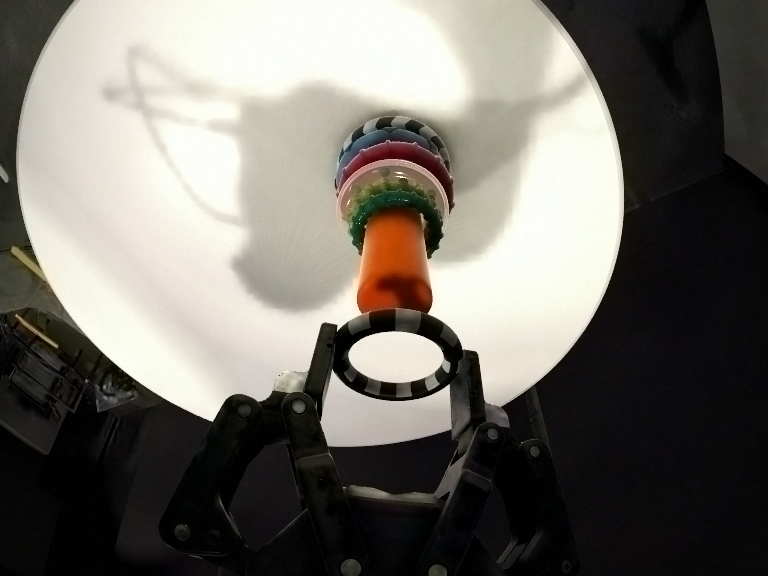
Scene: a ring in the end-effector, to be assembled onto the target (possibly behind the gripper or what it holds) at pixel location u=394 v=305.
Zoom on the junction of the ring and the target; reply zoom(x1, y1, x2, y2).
zoom(320, 240, 500, 420)
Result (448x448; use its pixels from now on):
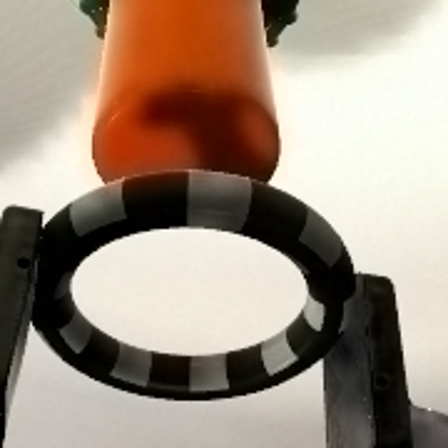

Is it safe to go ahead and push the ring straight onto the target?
Yes. It's lined up and straight, so push it straight on.
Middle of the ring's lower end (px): (189, 278)
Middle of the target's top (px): (185, 161)
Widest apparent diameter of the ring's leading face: 313 px
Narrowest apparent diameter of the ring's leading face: 202 px
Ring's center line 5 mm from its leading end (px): (188, 300)
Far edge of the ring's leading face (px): (189, 366)
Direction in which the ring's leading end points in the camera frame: [0.04, -0.64, 0.76]
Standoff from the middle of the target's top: 32.8 mm
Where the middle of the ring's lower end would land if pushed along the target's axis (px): (188, 155)
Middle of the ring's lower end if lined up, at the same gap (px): (186, 285)
